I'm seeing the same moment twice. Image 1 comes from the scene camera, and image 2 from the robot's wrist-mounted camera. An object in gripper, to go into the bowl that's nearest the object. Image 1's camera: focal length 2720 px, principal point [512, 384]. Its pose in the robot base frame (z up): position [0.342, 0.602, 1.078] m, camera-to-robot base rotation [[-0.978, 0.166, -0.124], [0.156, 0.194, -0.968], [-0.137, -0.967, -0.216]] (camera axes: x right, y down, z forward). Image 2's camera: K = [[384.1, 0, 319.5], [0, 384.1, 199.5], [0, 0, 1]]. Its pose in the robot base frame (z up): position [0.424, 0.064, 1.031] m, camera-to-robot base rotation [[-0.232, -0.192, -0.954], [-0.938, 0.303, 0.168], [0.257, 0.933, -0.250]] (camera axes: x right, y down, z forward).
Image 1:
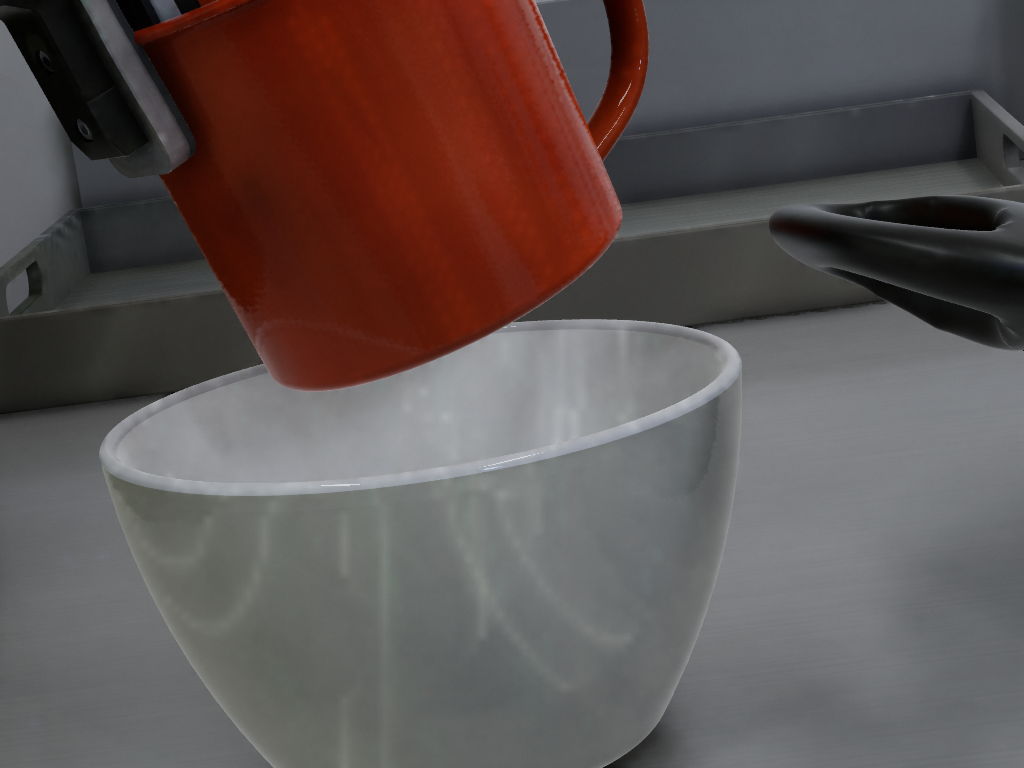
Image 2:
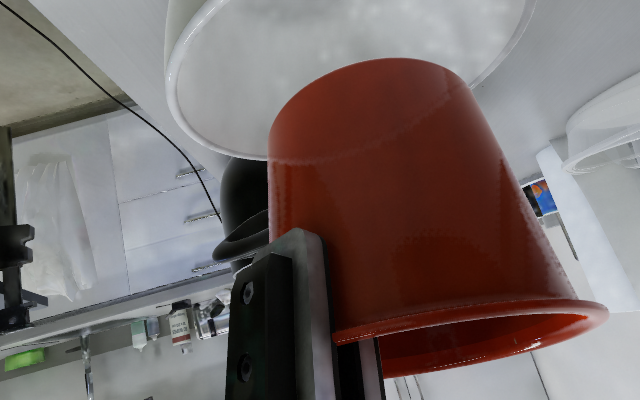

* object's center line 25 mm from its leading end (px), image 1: [397, 190]
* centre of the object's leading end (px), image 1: [450, 299]

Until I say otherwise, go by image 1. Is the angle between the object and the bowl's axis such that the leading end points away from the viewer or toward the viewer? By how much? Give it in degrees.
away, 5°

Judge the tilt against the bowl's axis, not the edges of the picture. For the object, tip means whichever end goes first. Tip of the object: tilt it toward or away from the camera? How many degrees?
Toward, 5°
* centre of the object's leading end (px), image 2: [369, 138]
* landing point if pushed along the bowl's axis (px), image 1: [463, 386]
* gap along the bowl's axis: 18.4 mm
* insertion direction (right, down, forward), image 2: [-0.26, -0.93, 0.25]

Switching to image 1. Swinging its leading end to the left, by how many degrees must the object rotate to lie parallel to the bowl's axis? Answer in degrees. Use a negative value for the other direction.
+17

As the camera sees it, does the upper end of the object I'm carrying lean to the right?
No
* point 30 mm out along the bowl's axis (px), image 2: [375, 159]
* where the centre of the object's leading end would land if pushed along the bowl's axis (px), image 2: [356, 97]
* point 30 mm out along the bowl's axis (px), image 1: [398, 250]
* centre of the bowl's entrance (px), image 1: [419, 394]

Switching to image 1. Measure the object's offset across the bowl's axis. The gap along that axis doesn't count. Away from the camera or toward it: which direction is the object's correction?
Toward the camera.

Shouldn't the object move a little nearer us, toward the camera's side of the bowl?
Yes
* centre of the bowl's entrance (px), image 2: [352, 86]

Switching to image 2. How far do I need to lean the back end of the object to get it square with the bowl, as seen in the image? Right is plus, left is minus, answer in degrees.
3°
